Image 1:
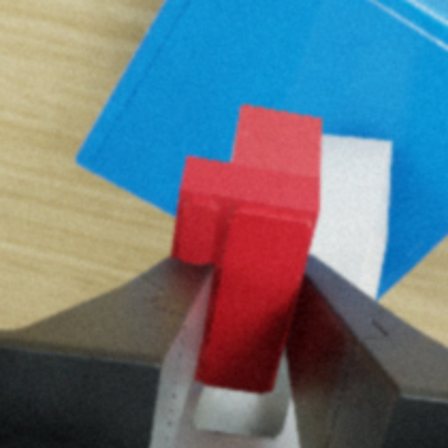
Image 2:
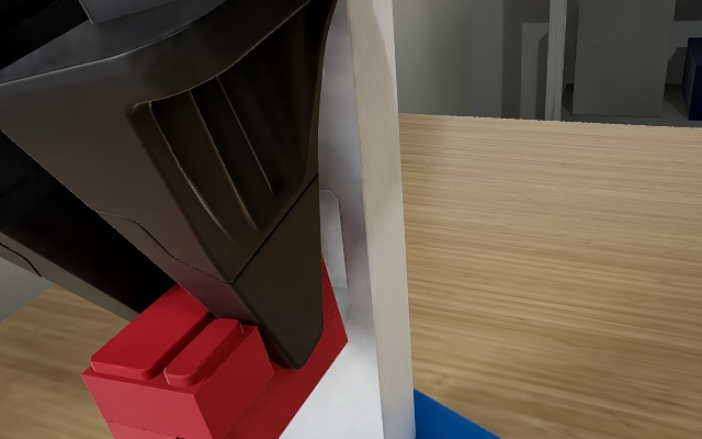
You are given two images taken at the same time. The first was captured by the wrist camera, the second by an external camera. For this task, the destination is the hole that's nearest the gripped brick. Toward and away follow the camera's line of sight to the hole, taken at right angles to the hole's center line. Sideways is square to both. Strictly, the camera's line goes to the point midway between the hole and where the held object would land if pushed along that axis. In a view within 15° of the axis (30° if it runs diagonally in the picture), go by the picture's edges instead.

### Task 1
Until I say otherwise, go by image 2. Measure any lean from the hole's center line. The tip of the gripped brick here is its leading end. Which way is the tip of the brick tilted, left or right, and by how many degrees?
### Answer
Right, 9 degrees
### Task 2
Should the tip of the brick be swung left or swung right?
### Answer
It should be swung left.
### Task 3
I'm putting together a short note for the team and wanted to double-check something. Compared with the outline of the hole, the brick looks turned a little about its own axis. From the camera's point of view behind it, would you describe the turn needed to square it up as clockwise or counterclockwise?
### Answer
Clockwise
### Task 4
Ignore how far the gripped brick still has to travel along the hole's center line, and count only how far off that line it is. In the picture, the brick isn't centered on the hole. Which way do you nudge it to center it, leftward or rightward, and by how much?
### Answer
Leftward, 2 mm
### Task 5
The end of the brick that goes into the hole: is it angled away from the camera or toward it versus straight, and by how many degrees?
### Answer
Toward the camera, 8°
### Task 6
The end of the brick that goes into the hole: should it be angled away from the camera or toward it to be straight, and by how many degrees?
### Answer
Away from the camera, 8°
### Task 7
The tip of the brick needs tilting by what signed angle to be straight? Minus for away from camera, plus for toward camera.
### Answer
-8°
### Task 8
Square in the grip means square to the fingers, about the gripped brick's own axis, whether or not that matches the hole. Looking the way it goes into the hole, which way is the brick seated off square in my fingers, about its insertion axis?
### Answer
Clockwise
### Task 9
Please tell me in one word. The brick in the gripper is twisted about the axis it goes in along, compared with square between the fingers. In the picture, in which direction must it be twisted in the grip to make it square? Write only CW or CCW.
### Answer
CCW
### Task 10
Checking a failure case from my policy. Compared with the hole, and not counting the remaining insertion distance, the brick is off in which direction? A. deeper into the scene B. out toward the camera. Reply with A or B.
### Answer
B
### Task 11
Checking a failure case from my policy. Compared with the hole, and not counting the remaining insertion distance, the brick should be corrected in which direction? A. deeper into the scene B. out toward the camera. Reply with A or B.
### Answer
A
